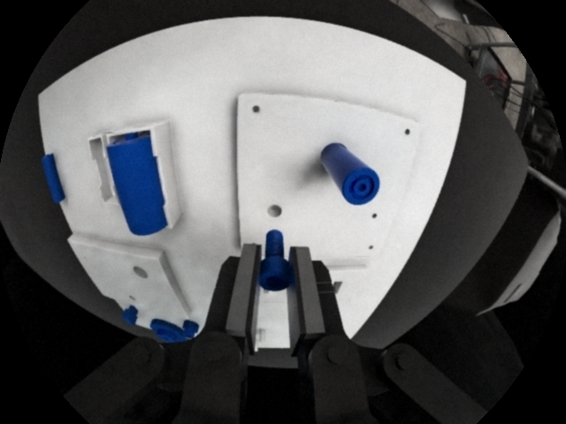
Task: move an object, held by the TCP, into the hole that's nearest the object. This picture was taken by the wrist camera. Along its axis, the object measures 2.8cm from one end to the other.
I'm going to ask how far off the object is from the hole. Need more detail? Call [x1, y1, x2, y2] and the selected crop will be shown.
[210, 190, 330, 310]
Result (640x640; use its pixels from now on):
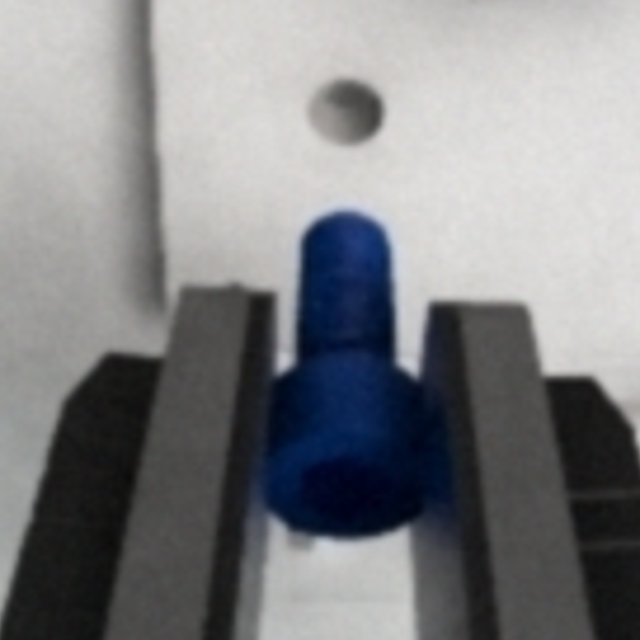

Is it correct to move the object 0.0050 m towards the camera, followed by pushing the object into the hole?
Not yet. That move goes the wrong way. Shift the object 0.0050 m away from the camera. Then guide it straight in.

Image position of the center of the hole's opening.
(345, 114)

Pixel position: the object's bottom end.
(346, 247)

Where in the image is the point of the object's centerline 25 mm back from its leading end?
(346, 458)

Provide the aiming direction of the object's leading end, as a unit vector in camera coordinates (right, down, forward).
[-0.03, -0.52, 0.85]

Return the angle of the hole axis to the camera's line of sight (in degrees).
31 degrees

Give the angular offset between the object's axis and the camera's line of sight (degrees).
38 degrees

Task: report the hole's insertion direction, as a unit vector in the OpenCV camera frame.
[-0.03, -0.52, 0.85]

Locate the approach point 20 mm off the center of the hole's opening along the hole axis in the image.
(343, 215)

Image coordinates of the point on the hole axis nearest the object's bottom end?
(342, 288)

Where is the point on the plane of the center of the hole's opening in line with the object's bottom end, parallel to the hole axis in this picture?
(348, 77)

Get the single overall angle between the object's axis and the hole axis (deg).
0 degrees
